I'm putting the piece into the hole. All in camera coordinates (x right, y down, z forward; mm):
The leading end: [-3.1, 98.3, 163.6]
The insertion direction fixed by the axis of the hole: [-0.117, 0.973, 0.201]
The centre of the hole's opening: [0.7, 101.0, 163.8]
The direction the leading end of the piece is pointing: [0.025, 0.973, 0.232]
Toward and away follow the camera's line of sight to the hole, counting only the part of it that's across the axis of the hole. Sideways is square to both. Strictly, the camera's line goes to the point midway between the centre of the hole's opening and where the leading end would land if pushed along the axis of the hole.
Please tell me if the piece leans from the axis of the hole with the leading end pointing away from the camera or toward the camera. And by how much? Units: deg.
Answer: 2.5° away
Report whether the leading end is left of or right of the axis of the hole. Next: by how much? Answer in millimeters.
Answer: 4.1 mm left
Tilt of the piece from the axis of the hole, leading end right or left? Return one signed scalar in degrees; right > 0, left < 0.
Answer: 7.9
